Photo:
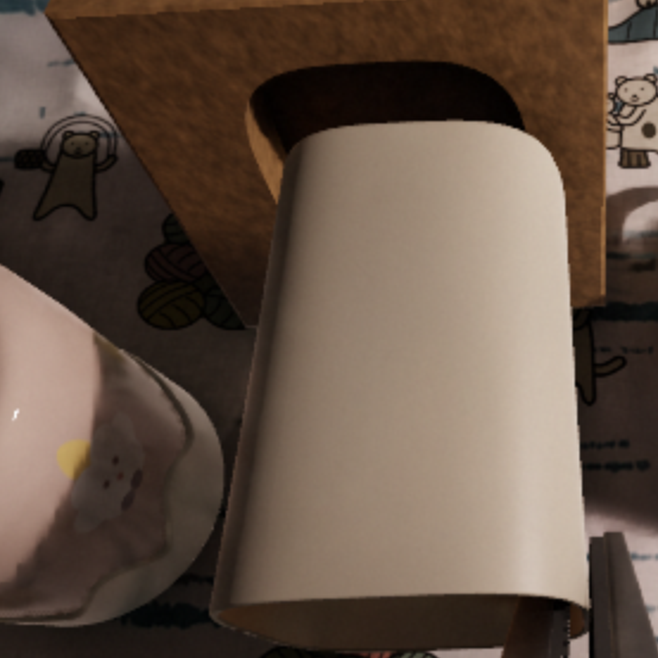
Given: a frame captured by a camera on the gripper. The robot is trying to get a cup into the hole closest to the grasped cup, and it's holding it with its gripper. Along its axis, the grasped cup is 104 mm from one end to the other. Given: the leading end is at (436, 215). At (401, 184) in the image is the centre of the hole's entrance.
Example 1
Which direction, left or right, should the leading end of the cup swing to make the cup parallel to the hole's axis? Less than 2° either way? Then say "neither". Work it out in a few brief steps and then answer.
Leading end at (436, 215)
50 mm back along its center line: (429, 391)
If it were straight, that would be at (427, 376)
The difference has a component of 3.4 px right
At about 4.49 px/mm, that's 3.4 / 4.49 = 0.8 mm
Its back end leans asin(0.8 / 50) = 1° that way, so its leading end points left
=> neither

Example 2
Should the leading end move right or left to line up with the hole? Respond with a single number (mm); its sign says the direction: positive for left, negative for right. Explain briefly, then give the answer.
Leading end at (436, 215), hole at (401, 184)
Gap along the axis ≈ 10.9 mm
Pushed straight in, it lands at (437, 186)
Its miss has a component of 36.2 px right
Scale that way ≈ 3.92 px/mm
Offset = 36.2 / 3.92 = 9.2 mm
=> 9.2

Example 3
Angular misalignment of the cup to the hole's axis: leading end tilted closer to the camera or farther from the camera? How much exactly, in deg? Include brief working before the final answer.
If it were straight, the cup would be seen about 44° from end-on
It's seen about 51° from end-on
Its back end leans 51 - 44 = 7° farther from the camera, so its leading end points closer to the camera
=> Closer, 7°
